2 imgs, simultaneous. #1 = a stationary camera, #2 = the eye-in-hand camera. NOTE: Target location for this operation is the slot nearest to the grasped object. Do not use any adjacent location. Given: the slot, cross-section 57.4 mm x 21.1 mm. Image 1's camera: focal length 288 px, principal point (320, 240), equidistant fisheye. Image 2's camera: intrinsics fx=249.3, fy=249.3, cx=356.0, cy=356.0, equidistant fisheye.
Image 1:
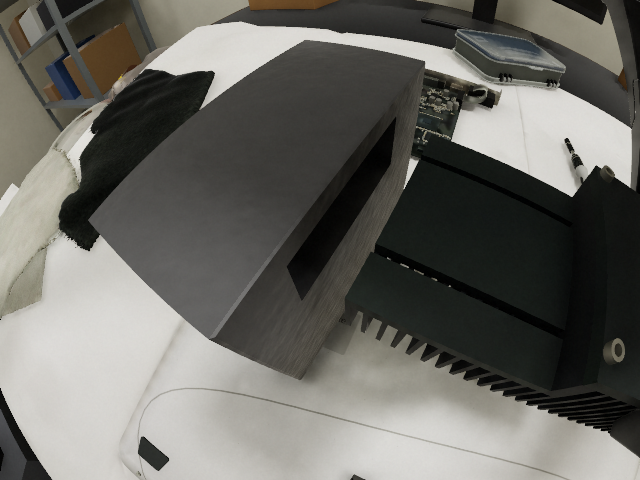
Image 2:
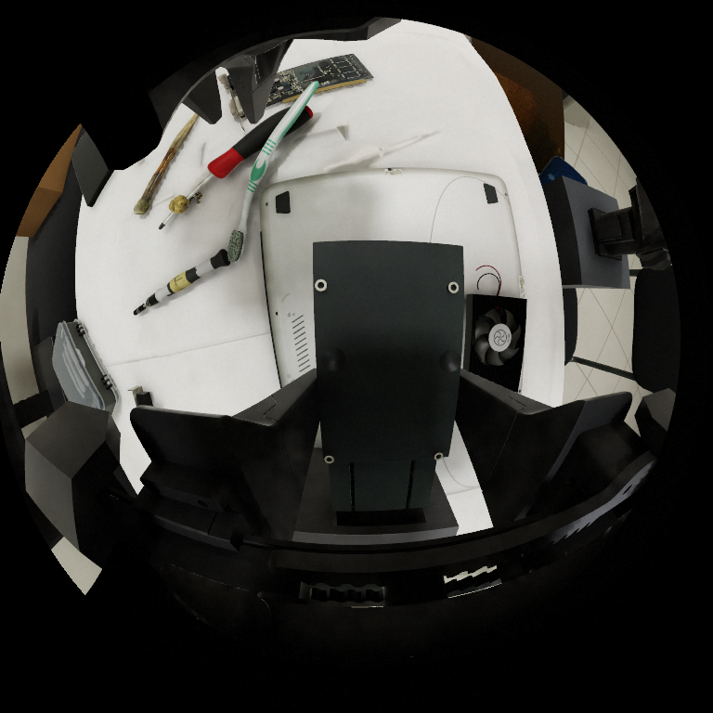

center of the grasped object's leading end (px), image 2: (379, 499)
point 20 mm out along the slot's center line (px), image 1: (422, 229)
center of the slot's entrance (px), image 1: (354, 200)
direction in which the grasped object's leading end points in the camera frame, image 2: [0.01, 0.98, 0.22]
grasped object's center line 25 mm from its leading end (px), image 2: (381, 468)
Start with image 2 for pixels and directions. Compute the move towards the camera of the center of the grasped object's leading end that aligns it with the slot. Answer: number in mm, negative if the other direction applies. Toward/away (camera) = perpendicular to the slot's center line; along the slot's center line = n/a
1.6
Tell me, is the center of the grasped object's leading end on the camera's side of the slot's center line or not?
no
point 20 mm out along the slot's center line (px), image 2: (381, 492)
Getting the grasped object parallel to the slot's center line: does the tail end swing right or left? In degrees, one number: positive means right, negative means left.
1
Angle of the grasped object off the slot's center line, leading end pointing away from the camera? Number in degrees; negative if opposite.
1
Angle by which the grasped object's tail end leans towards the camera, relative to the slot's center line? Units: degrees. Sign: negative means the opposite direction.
1
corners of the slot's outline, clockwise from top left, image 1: (396, 115), (390, 164), (301, 301), (286, 266)
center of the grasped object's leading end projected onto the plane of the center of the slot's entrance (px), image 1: (354, 203)
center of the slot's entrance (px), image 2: (379, 513)
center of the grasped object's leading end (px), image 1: (395, 221)
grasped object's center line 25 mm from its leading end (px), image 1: (480, 258)
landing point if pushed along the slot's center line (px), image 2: (378, 511)
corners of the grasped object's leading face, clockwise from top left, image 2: (335, 489), (421, 485), (427, 506), (333, 510)
